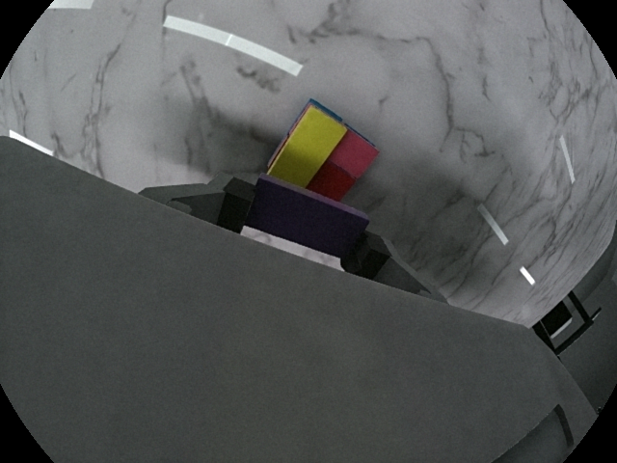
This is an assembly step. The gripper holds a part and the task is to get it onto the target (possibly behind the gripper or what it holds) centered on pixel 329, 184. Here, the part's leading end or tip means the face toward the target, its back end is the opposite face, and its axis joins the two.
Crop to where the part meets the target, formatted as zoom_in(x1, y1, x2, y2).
zoom_in(210, 80, 390, 260)
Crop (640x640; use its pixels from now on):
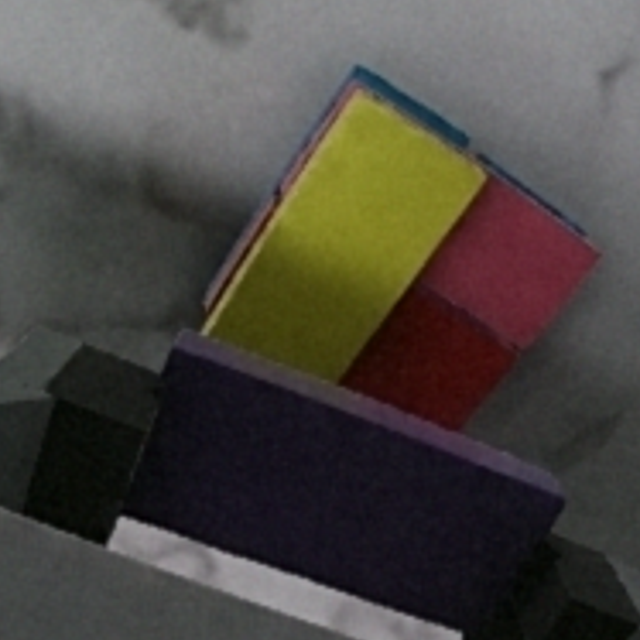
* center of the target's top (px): (422,369)
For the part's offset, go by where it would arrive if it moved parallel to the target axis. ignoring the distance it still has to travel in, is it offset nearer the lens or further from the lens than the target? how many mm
nearer the lens, 7.2 mm
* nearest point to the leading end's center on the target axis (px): (464,507)
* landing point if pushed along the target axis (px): (327,343)
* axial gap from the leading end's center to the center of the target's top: 35.6 mm
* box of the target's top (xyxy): [319, 276, 522, 452]
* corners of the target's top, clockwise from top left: (395,276), (522,357), (444,452), (319,382)
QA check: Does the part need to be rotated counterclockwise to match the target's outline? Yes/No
No
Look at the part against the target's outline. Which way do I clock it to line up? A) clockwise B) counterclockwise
A
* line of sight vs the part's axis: 26.1°
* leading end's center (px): (340,477)
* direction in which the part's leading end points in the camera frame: [-0.04, -0.50, 0.86]
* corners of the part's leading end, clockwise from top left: (181,325), (552,472), (473,606), (125,485)
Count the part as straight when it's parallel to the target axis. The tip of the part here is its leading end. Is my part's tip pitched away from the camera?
Yes.
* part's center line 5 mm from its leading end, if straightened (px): (342,503)
